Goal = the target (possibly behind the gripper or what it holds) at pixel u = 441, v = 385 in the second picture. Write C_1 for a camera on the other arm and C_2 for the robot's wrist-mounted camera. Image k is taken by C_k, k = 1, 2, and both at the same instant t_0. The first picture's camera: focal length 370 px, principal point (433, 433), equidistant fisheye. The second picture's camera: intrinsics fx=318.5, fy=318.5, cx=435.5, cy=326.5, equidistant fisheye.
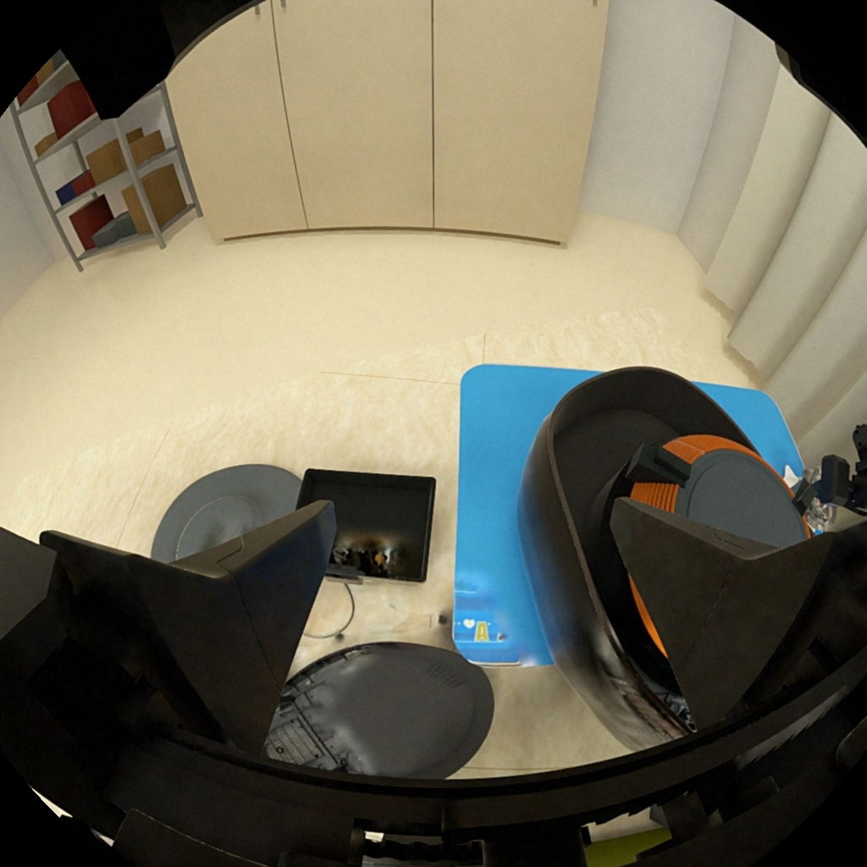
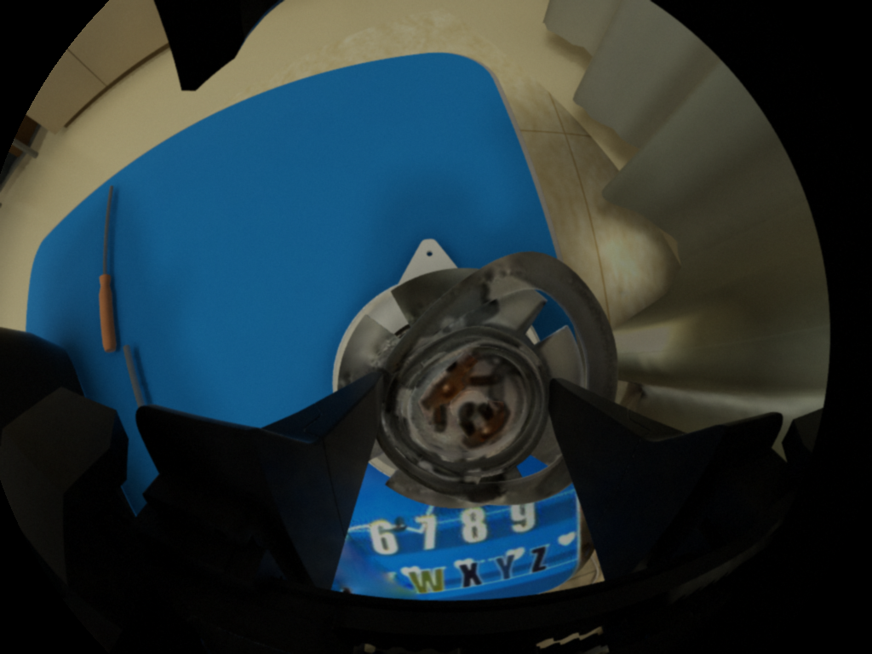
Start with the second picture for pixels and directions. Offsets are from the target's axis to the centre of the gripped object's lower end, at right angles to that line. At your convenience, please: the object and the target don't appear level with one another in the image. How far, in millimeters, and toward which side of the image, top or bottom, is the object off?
Toward the bottom, 3.0 mm
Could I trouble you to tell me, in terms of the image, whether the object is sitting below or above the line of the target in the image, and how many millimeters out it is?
Below, 3.0 mm
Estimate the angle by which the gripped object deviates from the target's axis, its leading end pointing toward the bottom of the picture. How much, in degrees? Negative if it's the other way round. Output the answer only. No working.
-7
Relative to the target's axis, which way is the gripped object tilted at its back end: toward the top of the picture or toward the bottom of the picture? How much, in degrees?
down, 7°
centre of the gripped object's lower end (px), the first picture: (814, 499)
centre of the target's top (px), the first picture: (800, 504)
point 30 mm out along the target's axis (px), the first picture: (812, 496)
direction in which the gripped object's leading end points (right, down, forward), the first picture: [0.03, 0.45, 0.89]
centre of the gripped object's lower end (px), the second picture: (464, 397)
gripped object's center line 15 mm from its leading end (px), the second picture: (468, 408)
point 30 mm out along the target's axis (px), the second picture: (442, 391)
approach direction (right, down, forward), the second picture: [0.00, 0.11, 0.99]
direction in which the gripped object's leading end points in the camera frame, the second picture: [-0.01, -0.02, 1.00]
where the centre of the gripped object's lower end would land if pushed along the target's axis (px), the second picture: (459, 391)
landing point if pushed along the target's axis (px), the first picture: (803, 506)
